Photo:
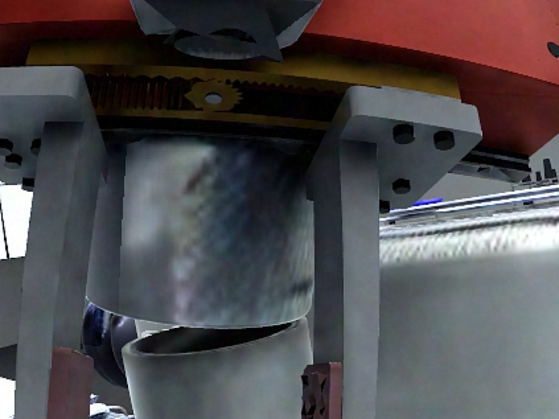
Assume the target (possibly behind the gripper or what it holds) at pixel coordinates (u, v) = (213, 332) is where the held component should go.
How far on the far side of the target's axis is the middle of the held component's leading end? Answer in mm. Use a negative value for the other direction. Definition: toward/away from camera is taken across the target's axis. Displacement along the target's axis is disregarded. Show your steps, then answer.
Lower end at (197, 297), target at (213, 332)
Gap along the axis ≈ 10.8 mm
Pushed straight on, it lands at (204, 334)
Its miss has a component of 0.6 px closer to the camera
Scale that way ≈ 0.6 px/mm
Offset = 0.6 / 0.6 = 1.0 mm
=> -1.0
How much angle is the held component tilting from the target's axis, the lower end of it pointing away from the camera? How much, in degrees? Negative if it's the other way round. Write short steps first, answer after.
If it were straight, the held component would be seen about 84° from end-on
It's seen about 78° from end-on
Its top leans 84 - 78 = 6° closer to the camera, so its lower end points farther from the camera
=> 6
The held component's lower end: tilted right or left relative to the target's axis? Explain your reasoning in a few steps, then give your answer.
Lower end at (197, 297)
30 mm back along its center line: (204, 190)
If it were straight, that would be at (180, 192)
The difference has a component of 24.2 px right
At about 3.6 px/mm, that's 24.2 / 3.6 = 6.7 mm
Its top leans asin(6.7 / 30) = 13° that way, so its lower end points left
=> left
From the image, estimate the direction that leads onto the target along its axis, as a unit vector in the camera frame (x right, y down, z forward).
[0.16, 0.99, 0.04]
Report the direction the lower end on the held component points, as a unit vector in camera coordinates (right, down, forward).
[-0.07, 0.99, 0.15]
